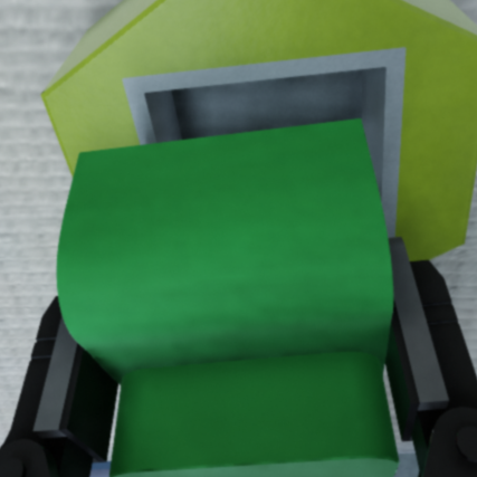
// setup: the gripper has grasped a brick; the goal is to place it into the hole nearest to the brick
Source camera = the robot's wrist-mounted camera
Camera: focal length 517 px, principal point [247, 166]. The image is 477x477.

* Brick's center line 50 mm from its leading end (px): [243, 422]
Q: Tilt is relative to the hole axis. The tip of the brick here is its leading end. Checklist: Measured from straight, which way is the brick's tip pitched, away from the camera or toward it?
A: The tip is pitched 15° toward the camera.
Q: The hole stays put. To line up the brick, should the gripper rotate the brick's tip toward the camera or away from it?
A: Rotate the tip 15° away from the camera.
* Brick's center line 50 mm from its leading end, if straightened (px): [235, 394]
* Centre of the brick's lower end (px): [239, 217]
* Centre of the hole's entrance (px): [274, 177]
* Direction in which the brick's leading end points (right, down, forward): [-0.03, -0.76, 0.65]
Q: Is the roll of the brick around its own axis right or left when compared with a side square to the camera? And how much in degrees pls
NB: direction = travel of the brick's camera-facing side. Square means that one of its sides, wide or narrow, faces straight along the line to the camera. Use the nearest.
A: Left, 8°
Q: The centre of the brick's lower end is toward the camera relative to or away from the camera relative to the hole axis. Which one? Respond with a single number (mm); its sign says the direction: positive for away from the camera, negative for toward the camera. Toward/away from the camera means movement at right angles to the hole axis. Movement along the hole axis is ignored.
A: -3.9
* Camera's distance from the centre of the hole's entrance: 15.7 cm
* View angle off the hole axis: 36°
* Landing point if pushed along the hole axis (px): [240, 168]
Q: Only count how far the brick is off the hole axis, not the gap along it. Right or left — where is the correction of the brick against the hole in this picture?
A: Right
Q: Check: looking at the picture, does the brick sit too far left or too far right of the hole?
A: Too far left
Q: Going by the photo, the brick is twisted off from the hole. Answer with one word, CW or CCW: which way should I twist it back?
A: CW
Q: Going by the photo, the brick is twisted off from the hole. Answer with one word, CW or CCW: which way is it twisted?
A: CCW
